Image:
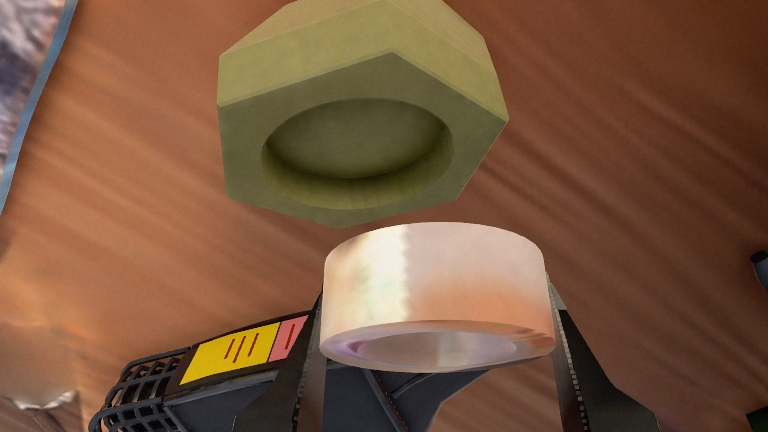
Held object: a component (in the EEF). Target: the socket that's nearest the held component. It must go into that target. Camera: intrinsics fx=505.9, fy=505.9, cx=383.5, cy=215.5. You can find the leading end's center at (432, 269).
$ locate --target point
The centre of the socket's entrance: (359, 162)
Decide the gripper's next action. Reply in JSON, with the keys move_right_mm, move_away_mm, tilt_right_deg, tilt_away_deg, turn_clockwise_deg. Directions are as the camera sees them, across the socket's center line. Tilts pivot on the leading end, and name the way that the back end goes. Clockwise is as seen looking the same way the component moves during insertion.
{"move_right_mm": -14.3, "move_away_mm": 0.3, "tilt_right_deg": 7, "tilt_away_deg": 0, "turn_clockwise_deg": 0}

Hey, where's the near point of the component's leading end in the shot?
(433, 222)

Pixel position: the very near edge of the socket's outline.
(344, 99)

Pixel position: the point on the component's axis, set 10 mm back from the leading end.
(433, 311)

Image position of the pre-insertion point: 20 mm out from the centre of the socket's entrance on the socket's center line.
(366, 231)

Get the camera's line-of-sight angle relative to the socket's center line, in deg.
56

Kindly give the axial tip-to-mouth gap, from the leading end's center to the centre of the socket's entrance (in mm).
32.3

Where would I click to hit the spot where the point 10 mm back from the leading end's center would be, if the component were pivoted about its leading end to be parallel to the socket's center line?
(439, 311)

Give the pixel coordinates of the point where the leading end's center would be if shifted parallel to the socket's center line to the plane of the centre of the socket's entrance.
(413, 154)

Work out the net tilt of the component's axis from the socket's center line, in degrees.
7
